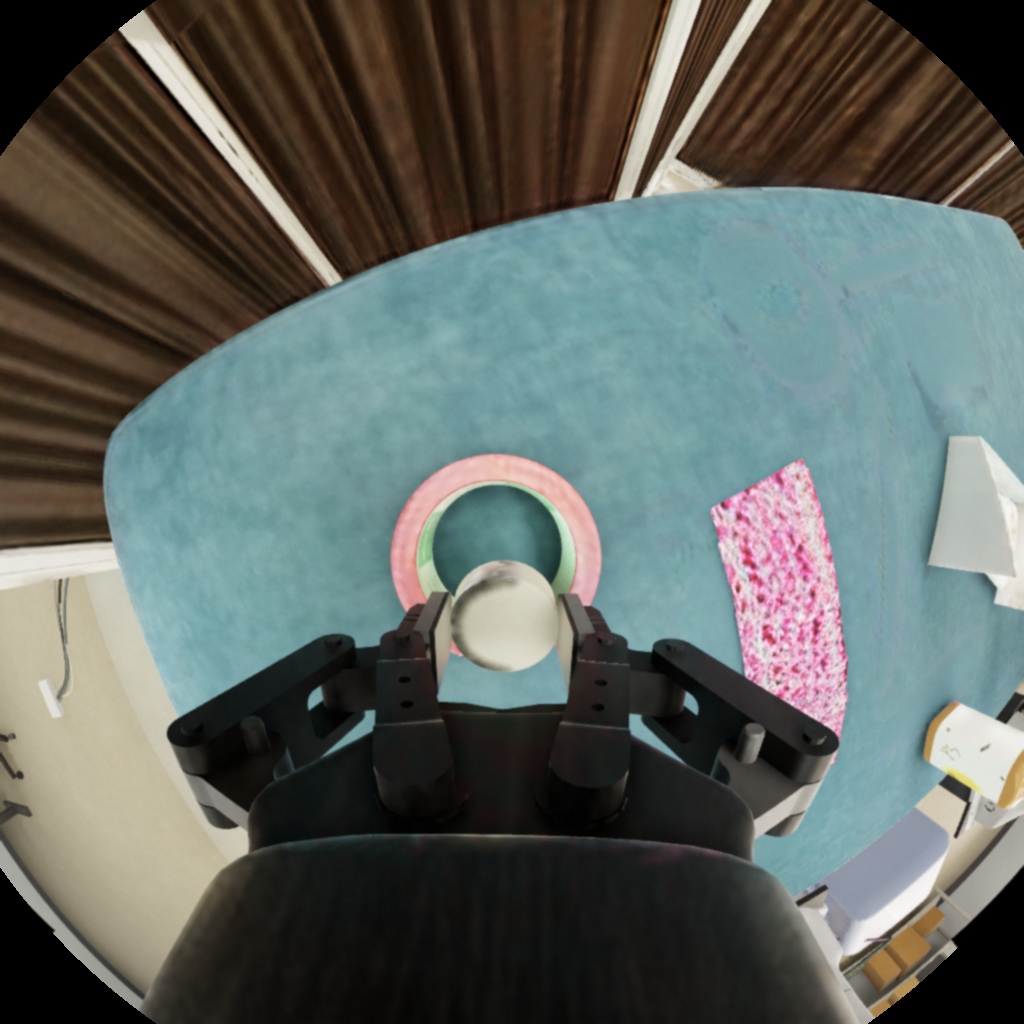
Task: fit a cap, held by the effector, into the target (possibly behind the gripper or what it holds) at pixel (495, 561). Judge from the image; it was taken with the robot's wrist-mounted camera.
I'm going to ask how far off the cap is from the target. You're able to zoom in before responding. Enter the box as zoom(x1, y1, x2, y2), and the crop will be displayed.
zoom(400, 390, 770, 760)
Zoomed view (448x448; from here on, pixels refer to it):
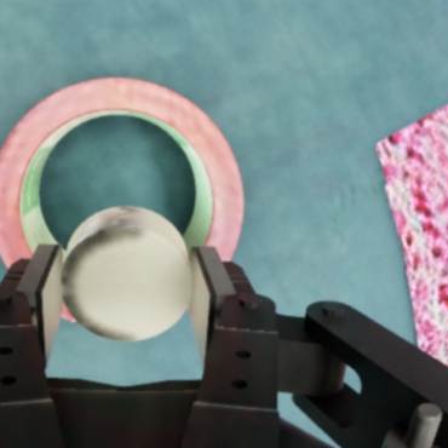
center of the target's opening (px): (115, 208)
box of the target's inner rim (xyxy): [18, 109, 213, 301]
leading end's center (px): (126, 261)
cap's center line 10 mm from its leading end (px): (126, 276)

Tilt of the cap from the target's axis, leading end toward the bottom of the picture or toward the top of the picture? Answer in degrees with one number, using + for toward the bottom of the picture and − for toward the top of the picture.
-13

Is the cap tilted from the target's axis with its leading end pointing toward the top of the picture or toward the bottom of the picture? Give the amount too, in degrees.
13° up
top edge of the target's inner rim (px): (115, 108)

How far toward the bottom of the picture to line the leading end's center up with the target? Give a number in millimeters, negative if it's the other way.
-14.1
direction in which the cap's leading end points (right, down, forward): [-0.01, -0.25, 0.97]
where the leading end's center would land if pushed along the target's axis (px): (126, 244)

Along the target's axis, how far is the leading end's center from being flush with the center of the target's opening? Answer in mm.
Hard to tell when looking along the axis: probably 20 to 40 mm. A look from the side would settle it.
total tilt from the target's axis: 13°
